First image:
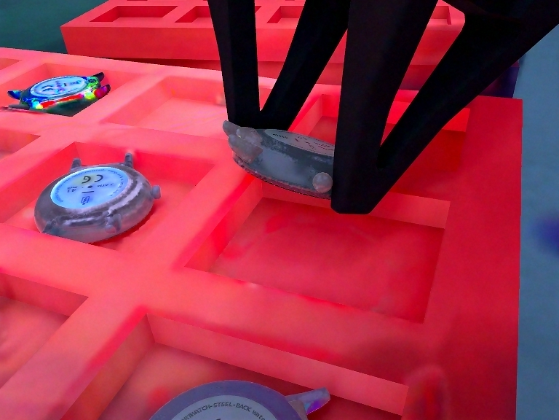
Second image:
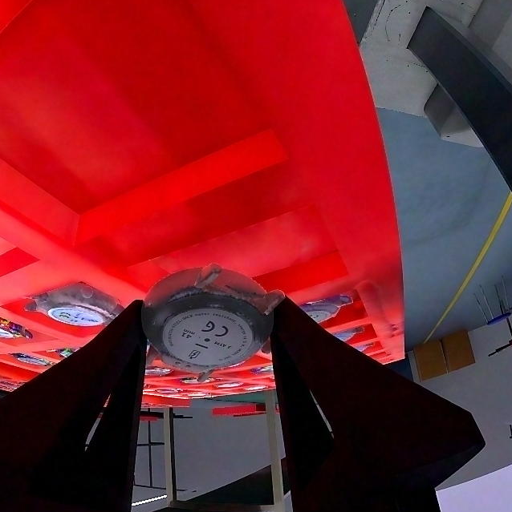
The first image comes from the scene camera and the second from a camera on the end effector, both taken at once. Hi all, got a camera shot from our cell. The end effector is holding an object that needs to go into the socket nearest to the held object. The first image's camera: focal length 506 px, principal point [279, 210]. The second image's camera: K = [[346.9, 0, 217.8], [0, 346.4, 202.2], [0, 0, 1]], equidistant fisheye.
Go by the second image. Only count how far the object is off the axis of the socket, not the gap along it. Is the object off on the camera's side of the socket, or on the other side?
the camera's side
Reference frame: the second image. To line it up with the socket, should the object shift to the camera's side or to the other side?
the other side
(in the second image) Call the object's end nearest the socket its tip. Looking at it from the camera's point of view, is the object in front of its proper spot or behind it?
front
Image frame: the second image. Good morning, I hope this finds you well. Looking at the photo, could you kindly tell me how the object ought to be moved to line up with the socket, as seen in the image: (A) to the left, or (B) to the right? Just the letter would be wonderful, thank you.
B
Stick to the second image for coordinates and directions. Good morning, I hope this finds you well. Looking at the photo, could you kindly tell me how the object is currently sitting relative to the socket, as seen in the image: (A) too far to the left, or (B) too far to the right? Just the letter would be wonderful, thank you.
A
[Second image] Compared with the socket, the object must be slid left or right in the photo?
Right
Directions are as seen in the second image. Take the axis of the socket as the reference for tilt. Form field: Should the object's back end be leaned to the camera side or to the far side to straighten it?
The back end should be leaned 26° to the far side.
